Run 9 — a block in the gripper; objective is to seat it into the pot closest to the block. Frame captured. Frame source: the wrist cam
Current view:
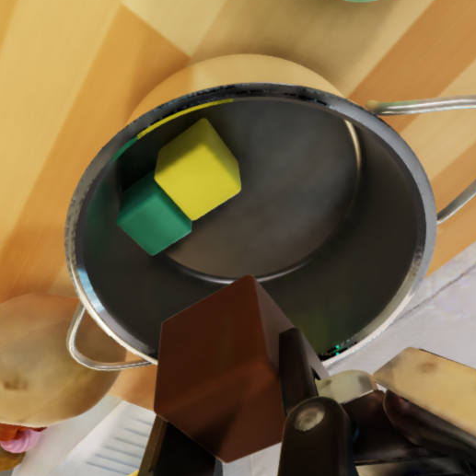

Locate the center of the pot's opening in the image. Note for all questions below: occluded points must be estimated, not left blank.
(248, 275)

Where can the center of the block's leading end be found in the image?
(233, 328)

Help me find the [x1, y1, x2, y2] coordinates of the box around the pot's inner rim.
[75, 99, 425, 376]

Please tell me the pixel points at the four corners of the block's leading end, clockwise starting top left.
(159, 321), (250, 269), (304, 336), (220, 376)

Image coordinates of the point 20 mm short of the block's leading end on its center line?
(238, 376)

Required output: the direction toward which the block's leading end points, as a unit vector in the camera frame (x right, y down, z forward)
[-0.04, -0.62, 0.78]

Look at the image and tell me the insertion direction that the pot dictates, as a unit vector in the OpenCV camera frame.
[-0.01, -0.66, 0.75]

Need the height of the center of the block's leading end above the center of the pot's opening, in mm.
21.2

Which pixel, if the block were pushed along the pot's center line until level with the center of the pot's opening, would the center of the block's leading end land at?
(231, 286)

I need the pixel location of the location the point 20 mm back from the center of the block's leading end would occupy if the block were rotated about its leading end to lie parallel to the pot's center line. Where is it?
(236, 378)

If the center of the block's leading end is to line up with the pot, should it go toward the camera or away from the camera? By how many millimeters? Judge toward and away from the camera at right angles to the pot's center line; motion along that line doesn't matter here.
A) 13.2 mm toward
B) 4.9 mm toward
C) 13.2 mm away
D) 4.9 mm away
B

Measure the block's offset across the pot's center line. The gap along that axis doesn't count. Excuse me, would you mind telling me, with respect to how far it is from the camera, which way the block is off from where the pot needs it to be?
Too far from the camera

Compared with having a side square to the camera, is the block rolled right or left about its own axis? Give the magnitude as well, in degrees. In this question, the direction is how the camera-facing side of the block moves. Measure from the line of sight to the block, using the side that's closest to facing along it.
29.4° left

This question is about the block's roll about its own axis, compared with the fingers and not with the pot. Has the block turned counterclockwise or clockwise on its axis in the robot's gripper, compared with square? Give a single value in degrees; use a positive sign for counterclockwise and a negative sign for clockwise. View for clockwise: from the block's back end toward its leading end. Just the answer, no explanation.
2.0

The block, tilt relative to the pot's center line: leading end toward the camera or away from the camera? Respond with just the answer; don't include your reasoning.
Away
